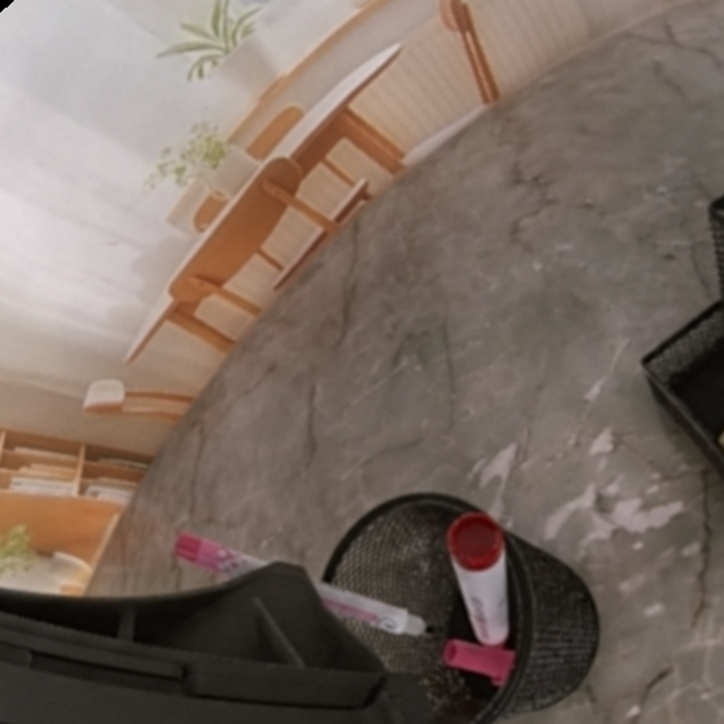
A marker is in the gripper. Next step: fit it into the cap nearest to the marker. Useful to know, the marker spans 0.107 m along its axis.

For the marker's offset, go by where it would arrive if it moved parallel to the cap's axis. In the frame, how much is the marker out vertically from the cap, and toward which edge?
6.5 mm, toward the top edge

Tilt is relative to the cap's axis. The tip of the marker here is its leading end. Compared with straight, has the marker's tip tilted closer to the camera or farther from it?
Closer to the camera.

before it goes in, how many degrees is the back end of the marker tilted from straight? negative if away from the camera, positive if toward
-2°
